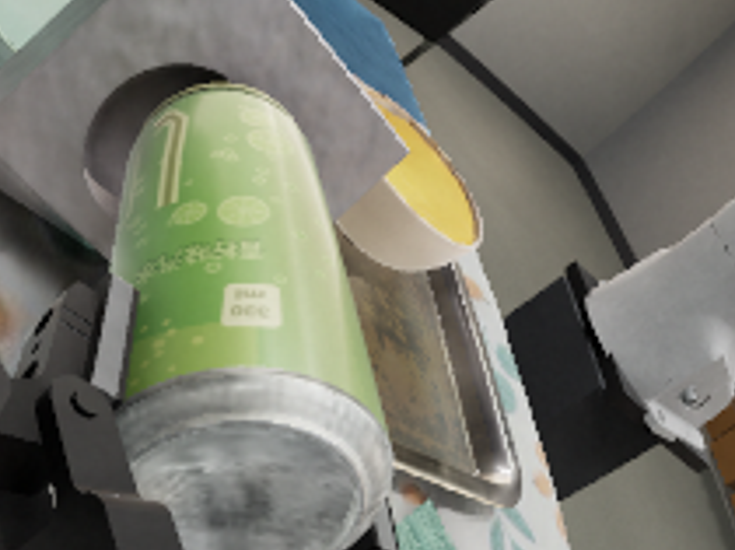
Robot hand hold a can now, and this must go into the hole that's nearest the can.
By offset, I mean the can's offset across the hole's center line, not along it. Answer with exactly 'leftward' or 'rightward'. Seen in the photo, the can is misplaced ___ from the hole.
rightward
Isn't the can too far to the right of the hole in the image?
Yes
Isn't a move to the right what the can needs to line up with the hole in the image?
No
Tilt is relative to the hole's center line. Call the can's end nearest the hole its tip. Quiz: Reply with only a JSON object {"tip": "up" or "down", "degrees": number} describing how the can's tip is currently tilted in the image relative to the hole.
{"tip": "up", "degrees": 3}
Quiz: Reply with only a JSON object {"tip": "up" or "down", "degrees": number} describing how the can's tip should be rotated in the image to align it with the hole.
{"tip": "down", "degrees": 3}
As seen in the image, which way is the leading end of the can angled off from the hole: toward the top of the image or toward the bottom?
top
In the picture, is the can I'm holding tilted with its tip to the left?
No
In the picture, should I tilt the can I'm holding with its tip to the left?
Yes
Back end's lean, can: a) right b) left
b
